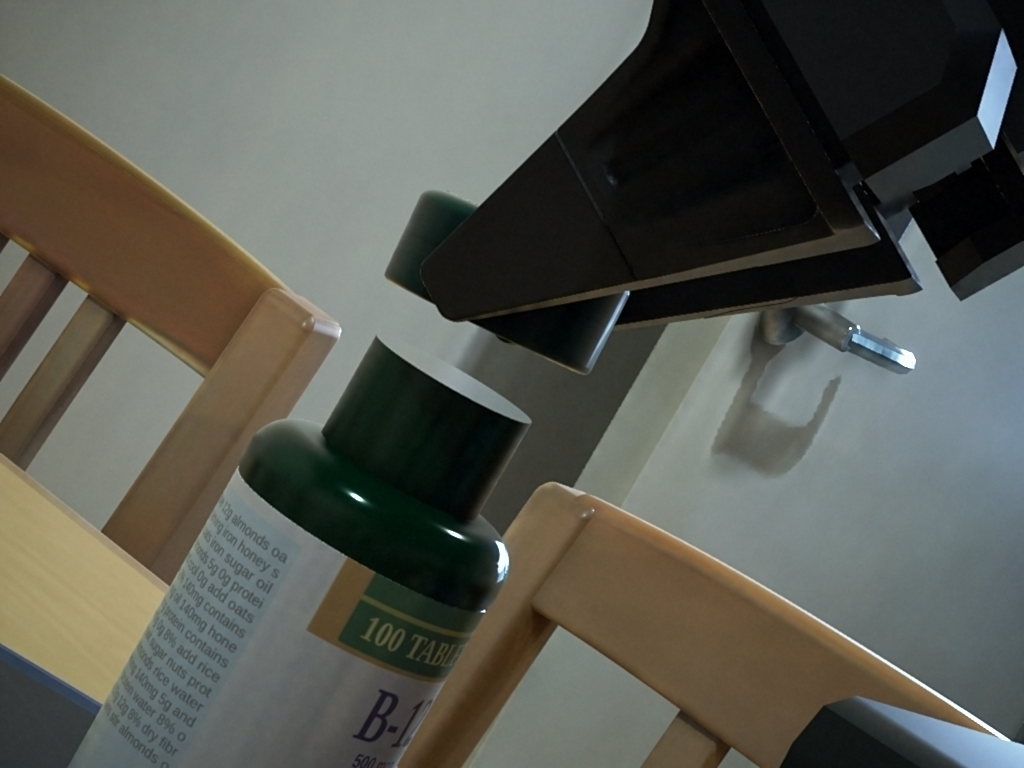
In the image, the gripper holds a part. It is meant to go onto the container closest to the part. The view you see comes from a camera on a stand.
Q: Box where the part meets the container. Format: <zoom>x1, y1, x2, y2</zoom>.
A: <zoom>290, 140, 650, 500</zoom>
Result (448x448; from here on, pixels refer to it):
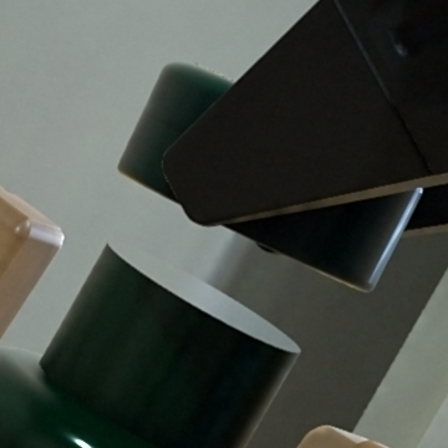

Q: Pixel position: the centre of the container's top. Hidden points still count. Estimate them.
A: (204,296)

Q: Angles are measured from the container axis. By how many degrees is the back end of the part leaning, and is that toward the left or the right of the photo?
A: 4°, toward the left.

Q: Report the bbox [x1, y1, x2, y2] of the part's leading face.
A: [115, 171, 370, 294]

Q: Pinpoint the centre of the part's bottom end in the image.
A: (243,232)

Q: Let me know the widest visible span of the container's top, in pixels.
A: 223 px

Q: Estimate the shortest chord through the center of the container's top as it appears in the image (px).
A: 25 px

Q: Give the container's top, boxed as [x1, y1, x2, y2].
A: [107, 240, 301, 352]

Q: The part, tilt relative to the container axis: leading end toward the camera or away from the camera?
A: toward

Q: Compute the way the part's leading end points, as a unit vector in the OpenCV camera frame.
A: [-0.44, 0.90, 0.03]

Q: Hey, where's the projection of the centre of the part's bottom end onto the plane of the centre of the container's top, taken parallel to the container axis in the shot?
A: (205,297)
